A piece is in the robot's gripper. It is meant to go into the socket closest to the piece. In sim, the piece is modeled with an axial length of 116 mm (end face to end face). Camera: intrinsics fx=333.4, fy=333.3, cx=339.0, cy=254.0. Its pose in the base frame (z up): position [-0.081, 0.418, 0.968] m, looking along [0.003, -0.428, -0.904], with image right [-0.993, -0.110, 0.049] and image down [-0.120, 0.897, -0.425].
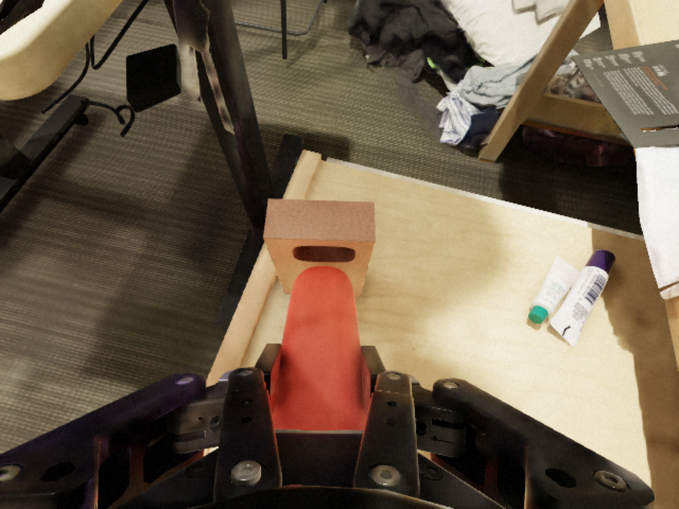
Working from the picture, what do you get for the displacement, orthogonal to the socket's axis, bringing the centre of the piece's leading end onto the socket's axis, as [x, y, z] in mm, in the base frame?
[0.0, 0.0, 9.5]
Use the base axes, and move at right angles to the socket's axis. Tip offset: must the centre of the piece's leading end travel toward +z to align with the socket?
Yes
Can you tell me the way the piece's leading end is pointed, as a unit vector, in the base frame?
[0.10, -0.97, -0.22]
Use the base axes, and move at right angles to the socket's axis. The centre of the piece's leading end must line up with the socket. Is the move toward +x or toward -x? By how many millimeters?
0 mm
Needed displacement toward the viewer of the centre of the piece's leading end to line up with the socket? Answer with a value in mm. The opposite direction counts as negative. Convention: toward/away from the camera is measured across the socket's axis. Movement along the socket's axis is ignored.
10
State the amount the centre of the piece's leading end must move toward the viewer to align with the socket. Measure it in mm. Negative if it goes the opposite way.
10
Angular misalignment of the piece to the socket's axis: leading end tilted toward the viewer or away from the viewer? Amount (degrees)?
13 degrees away
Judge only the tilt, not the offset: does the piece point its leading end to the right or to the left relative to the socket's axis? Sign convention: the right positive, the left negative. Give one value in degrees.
0
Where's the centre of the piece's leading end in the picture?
[323, 271]
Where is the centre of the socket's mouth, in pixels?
[324, 254]
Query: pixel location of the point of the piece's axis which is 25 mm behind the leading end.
[322, 309]
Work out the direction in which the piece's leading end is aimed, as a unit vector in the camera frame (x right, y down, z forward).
[0.00, -0.79, 0.61]
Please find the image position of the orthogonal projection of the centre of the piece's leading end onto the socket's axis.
[323, 264]
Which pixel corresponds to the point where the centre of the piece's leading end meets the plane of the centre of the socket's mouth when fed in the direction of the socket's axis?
[323, 261]
